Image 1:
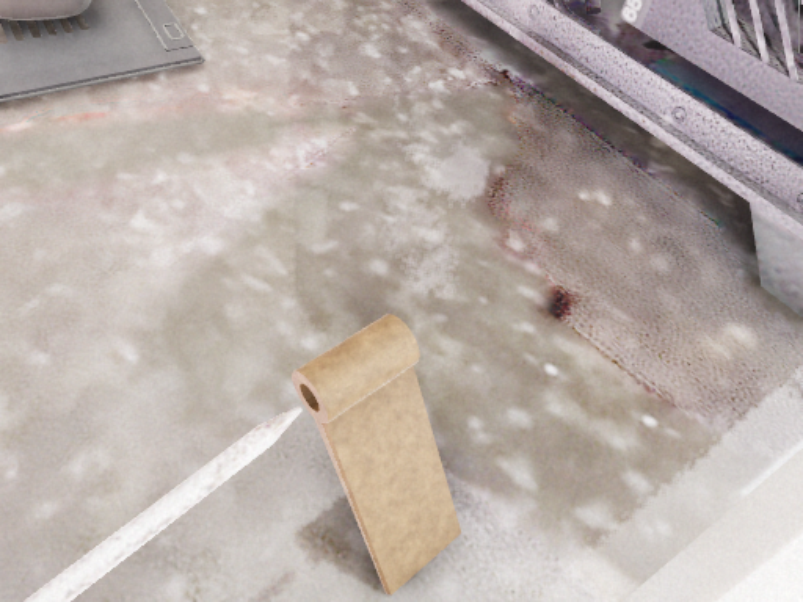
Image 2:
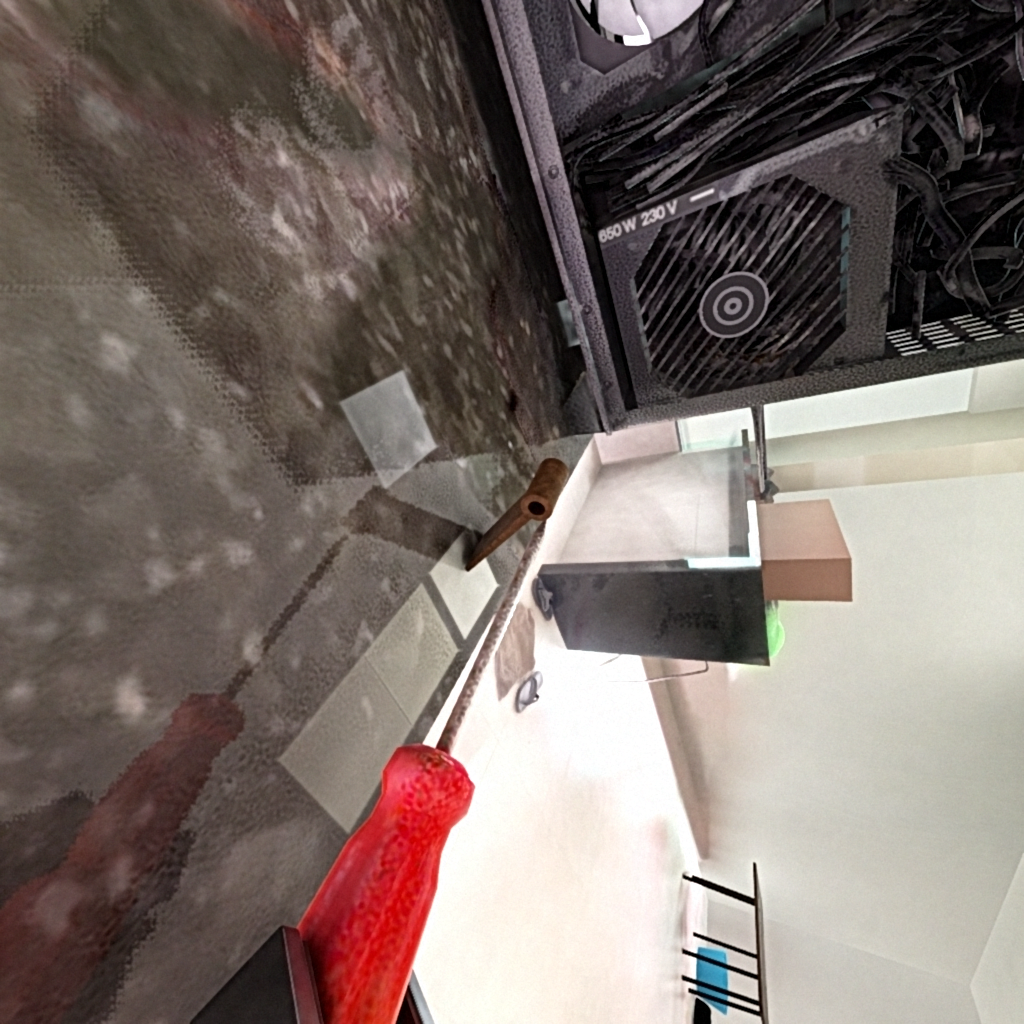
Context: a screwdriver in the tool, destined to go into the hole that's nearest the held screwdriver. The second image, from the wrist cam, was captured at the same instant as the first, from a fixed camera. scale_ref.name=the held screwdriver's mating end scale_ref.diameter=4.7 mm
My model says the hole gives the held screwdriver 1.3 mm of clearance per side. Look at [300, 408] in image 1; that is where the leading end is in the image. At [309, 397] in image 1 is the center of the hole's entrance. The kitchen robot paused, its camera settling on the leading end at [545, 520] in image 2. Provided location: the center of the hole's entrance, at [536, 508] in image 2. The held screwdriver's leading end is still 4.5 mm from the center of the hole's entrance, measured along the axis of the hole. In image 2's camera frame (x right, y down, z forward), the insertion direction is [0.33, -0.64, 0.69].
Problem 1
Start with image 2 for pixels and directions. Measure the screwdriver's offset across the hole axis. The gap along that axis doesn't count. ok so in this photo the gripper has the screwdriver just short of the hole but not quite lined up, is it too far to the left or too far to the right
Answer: too far to the right
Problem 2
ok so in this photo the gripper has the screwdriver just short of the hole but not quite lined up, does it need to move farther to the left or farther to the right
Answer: farther to the left
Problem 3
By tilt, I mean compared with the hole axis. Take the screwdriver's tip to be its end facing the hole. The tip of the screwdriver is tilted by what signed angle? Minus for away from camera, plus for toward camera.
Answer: +4°
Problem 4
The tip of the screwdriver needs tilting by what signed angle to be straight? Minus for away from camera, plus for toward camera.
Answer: -4°
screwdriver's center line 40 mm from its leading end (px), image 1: [125, 540]
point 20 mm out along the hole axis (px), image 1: [229, 448]
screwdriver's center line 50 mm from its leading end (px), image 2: [497, 628]
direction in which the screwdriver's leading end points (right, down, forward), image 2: [0.36, -0.68, 0.64]
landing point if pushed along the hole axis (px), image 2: [548, 513]
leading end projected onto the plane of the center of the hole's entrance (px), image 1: [317, 397]
